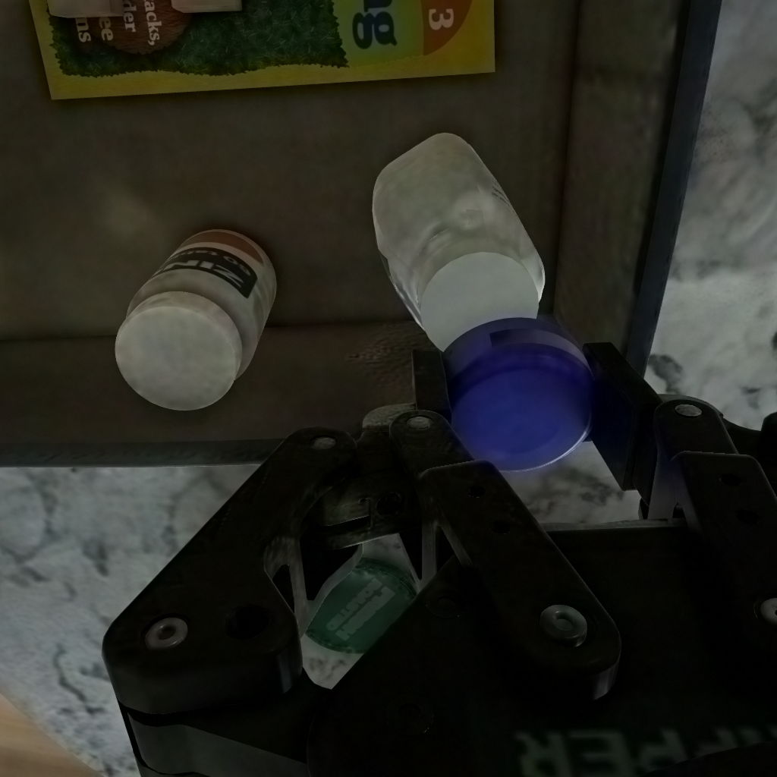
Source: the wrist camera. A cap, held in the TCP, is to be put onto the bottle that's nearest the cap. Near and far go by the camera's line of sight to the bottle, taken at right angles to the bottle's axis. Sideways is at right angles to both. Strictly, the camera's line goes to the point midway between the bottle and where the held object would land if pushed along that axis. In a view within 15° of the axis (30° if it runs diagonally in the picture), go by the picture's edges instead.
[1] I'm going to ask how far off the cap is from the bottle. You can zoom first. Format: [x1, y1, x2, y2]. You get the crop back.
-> [330, 150, 640, 460]
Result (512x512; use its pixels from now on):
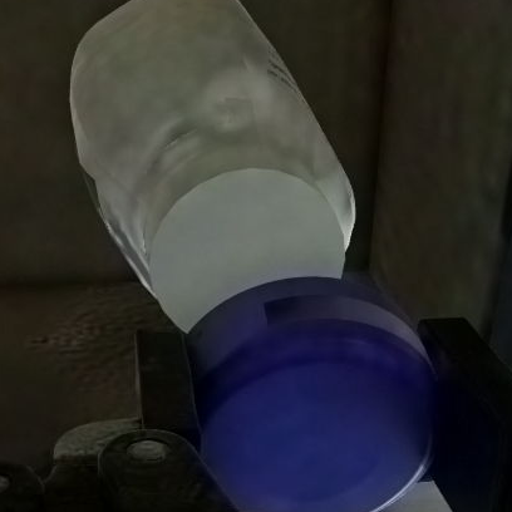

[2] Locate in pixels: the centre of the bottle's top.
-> (247, 262)

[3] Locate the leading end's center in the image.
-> (293, 376)

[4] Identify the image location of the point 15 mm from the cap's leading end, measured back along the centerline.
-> (309, 440)

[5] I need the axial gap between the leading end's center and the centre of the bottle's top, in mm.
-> 34.6 mm

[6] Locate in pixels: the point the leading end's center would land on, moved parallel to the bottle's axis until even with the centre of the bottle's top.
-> (259, 291)

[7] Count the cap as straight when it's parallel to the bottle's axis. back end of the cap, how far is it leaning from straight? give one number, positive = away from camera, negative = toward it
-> +10°

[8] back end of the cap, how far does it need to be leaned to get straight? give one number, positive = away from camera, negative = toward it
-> -10°

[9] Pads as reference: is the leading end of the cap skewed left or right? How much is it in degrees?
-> Right, 1 degree

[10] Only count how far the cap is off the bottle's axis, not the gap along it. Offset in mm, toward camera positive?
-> -6.3 mm

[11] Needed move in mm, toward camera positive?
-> 6.3 mm

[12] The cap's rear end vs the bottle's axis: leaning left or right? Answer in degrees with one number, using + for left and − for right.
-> 5

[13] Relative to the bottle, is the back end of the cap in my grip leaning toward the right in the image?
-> No
